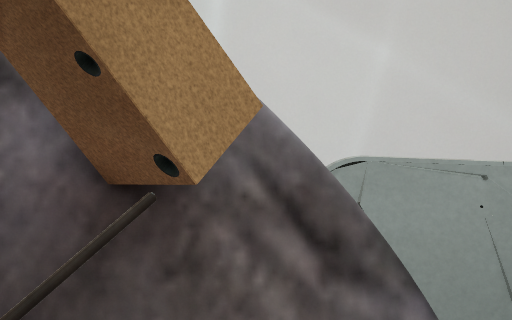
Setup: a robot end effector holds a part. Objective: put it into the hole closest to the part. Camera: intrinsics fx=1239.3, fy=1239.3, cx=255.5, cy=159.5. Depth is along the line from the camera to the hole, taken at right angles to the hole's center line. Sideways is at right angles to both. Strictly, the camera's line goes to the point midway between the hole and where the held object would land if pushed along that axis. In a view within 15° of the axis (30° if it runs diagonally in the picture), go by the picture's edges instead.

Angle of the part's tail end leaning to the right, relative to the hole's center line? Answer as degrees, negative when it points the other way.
-8
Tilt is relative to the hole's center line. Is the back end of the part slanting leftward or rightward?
It slants leftward.
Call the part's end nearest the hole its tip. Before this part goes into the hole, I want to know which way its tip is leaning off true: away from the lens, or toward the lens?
Toward the lens
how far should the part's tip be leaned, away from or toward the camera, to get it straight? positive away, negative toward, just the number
+6°
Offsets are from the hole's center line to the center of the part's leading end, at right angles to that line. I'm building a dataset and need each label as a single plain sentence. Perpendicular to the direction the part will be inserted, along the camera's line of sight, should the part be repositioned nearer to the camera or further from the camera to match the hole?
It should be repositioned further from the camera.
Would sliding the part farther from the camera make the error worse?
No
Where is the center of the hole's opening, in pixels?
[166, 165]
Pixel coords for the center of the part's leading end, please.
[154, 195]
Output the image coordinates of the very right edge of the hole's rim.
[176, 174]
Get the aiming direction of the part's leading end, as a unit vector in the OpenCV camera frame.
[0.69, -0.61, 0.39]
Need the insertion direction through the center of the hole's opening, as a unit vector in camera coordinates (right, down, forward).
[0.56, -0.68, 0.47]
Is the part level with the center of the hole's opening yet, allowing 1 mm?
No
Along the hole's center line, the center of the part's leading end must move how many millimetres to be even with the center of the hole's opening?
13.9 mm
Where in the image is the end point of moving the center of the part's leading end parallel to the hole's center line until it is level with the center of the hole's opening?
[177, 168]
